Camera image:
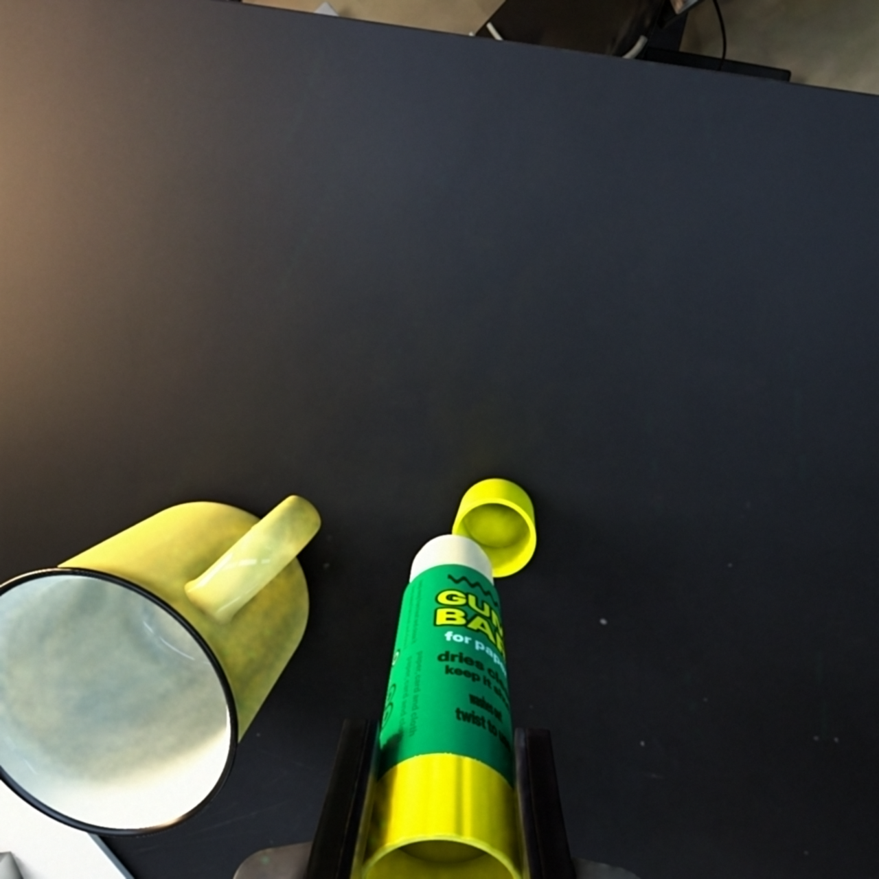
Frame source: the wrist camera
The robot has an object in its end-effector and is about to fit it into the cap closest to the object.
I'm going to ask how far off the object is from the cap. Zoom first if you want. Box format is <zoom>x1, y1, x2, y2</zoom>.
<zoom>280, 430, 650, 800</zoom>
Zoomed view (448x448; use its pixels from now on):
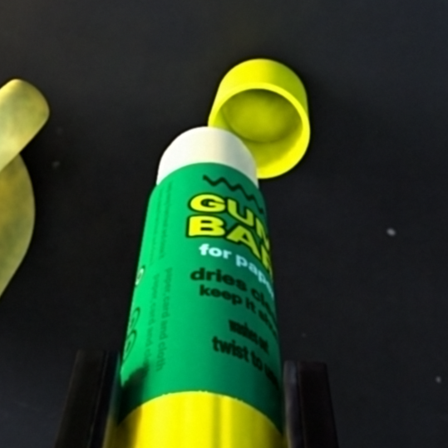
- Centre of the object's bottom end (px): (208, 165)
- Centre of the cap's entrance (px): (258, 131)
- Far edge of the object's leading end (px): (200, 202)
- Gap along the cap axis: 18 mm
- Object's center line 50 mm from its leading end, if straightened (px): (182, 259)
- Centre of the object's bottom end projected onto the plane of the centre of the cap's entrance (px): (214, 140)
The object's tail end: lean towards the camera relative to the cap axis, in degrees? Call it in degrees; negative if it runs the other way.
-5
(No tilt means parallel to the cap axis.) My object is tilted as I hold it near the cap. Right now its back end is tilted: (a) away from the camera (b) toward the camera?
a
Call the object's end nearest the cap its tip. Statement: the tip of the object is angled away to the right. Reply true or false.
false
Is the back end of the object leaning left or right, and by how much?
Right, 6°
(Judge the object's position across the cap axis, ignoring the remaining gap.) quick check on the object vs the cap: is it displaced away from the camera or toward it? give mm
away from the camera, 6 mm
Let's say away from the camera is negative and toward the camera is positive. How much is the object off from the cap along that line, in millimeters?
-6 mm
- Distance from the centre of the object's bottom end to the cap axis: 14 mm
